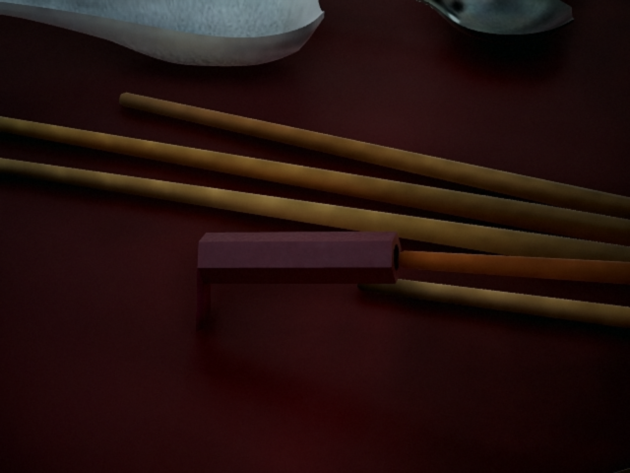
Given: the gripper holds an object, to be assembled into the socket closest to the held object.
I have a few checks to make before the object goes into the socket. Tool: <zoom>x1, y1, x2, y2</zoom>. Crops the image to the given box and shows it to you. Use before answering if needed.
<zoom>370, 160, 530, 320</zoom>
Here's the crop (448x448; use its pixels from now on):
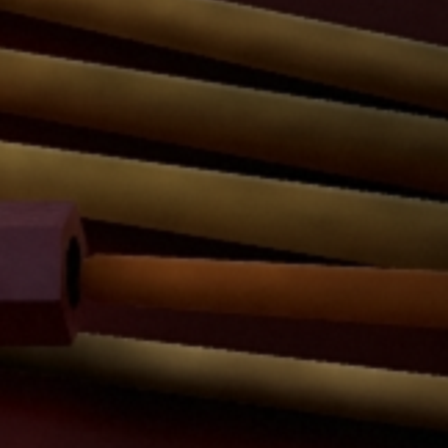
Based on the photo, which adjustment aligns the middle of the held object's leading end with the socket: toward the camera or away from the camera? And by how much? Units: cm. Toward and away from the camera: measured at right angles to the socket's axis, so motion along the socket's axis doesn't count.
toward, 0.04 cm
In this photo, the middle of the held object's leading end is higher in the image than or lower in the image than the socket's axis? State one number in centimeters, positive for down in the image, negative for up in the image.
0.05
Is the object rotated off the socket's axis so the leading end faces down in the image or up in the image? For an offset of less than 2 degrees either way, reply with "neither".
up
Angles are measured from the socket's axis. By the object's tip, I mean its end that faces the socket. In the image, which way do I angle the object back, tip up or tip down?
Tip down
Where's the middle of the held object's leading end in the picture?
(82, 278)
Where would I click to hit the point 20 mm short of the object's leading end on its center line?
(315, 292)
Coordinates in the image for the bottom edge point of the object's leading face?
(81, 303)
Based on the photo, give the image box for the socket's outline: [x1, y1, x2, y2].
[66, 235, 81, 310]
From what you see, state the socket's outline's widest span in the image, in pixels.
75 px
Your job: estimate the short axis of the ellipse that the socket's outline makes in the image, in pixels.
15 px
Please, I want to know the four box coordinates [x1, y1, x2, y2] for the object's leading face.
[76, 253, 88, 302]
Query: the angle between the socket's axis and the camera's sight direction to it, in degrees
78.4 degrees
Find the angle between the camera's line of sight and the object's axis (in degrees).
77.0 degrees
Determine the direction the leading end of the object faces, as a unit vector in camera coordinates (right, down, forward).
[-0.96, -0.06, 0.27]
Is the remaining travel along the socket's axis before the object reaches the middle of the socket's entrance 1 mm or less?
yes
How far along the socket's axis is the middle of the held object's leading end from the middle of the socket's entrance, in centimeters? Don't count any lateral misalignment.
0.07 cm
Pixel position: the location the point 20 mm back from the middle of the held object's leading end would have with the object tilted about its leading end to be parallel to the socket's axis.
(316, 277)
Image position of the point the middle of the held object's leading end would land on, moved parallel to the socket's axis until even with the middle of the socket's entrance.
(74, 278)
